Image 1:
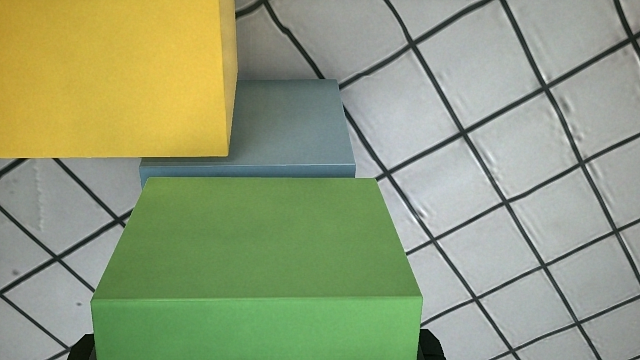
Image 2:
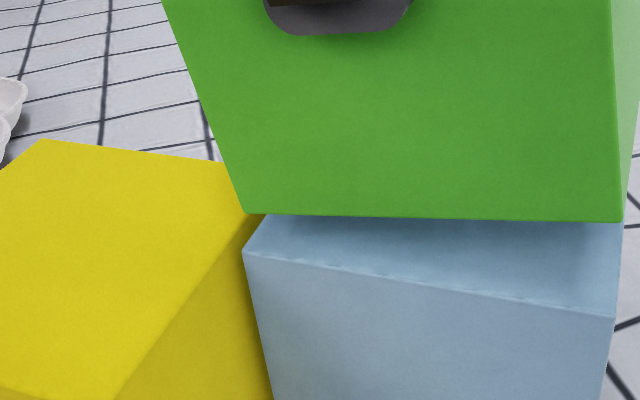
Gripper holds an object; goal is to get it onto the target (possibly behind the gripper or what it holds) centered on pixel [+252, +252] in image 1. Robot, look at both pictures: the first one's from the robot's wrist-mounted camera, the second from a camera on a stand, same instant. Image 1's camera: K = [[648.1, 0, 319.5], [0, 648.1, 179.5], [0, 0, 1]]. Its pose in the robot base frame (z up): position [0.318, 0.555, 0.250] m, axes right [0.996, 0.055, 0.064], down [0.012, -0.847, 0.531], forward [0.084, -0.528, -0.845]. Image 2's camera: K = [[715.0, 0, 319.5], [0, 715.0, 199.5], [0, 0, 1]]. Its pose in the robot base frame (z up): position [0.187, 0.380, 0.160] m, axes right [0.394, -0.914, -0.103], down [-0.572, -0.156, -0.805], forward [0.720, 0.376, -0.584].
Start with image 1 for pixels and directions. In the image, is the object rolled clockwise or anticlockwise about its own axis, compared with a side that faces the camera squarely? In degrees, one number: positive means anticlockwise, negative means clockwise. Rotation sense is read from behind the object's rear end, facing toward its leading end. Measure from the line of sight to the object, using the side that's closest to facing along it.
1
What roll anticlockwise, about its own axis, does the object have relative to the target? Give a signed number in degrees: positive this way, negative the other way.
-1
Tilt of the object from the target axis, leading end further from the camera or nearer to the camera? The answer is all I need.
Further
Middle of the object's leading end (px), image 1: x=263, y=273
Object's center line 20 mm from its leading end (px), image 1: x=262, y=306
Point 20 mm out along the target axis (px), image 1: x=250, y=290
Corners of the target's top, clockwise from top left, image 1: x=137, y=167, x=357, y=163, x=347, y=322, x=161, y=328
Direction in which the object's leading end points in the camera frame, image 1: [-0.07, -0.38, 0.92]
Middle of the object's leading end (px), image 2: x=458, y=120
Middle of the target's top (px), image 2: x=453, y=174
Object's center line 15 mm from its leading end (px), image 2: x=446, y=55
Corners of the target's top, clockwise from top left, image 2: x=353, y=86, x=635, y=111, x=618, y=319, x=237, y=249
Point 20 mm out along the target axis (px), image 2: x=454, y=92
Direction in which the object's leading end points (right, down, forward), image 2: [0.26, 0.82, 0.51]
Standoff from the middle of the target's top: 11 mm
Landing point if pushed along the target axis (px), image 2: x=457, y=165
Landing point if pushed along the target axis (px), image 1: x=263, y=252
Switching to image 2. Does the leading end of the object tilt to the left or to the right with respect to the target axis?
Right
